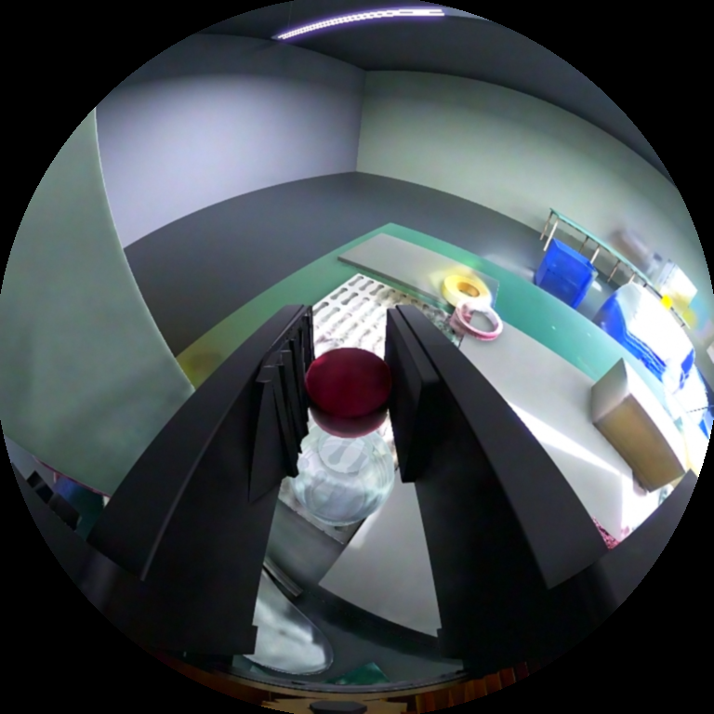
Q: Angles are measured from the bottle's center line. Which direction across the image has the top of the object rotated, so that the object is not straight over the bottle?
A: Left
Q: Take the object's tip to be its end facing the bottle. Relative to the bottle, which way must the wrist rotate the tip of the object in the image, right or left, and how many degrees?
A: Left, 4 degrees
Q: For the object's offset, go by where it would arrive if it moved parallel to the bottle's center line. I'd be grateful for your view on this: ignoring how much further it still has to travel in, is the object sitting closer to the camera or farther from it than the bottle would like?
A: farther
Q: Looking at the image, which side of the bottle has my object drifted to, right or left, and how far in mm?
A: Left, 0.8 mm
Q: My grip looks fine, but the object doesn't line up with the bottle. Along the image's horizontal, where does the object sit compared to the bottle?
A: To the left of it.
